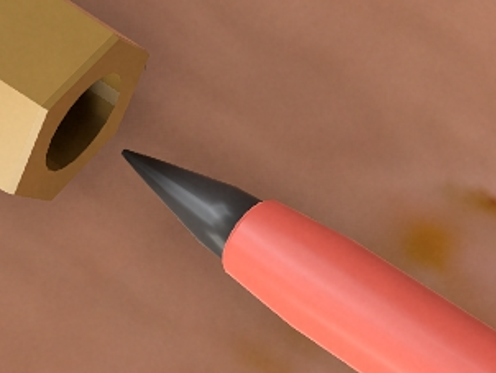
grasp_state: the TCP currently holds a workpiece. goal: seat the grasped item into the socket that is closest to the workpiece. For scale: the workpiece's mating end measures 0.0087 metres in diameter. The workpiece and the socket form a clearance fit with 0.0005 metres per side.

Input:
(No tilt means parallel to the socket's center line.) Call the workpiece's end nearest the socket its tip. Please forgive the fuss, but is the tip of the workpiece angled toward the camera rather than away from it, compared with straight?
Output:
No
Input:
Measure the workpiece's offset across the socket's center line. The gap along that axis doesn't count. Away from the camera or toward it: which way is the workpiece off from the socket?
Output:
away
